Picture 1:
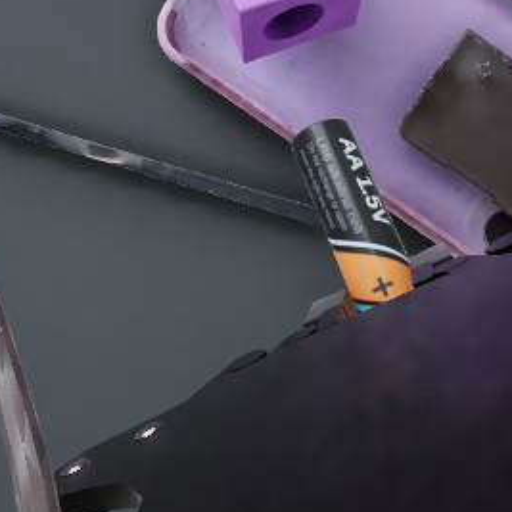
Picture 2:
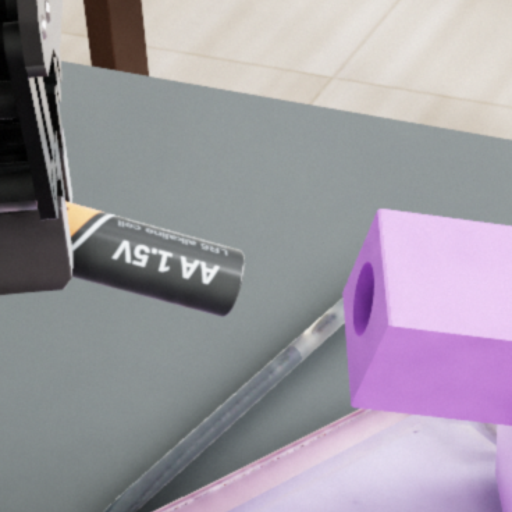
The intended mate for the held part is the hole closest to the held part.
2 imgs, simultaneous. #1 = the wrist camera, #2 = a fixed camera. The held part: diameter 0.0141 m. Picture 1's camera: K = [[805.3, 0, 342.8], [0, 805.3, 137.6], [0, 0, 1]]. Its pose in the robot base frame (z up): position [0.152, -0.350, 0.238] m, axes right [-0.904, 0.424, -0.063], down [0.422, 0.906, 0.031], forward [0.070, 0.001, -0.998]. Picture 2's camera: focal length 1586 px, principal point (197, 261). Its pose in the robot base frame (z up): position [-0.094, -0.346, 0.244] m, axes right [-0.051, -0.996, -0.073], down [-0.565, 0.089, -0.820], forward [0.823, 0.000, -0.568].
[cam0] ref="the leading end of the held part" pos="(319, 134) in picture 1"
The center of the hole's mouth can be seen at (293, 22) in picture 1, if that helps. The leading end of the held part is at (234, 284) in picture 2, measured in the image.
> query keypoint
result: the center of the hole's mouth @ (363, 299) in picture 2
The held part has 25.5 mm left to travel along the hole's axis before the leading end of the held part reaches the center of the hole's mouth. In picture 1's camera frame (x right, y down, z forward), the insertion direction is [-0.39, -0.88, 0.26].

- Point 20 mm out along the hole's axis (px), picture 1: (327, 98)
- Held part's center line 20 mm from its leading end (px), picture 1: (352, 211)
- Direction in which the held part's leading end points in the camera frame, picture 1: [-0.37, -0.83, 0.42]
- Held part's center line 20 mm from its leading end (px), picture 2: (141, 259)
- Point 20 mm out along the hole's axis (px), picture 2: (266, 286)
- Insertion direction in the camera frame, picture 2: [0.98, 0.13, 0.15]
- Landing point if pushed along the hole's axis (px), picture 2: (355, 299)
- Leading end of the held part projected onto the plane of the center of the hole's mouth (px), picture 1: (277, 38)
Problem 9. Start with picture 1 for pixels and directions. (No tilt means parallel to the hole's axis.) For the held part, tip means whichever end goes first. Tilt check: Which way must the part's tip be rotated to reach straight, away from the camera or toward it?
The tip must be rotated 10° toward the camera.
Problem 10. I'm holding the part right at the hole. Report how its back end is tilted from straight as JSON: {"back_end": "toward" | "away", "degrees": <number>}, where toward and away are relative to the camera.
{"back_end": "toward", "degrees": 10}
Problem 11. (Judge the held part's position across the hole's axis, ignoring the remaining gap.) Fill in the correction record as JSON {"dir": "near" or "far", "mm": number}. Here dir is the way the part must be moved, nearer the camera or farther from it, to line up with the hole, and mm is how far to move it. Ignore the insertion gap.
{"dir": "near", "mm": 4}
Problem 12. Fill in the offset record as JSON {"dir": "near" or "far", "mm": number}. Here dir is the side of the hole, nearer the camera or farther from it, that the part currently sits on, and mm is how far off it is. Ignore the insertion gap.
{"dir": "far", "mm": 4}
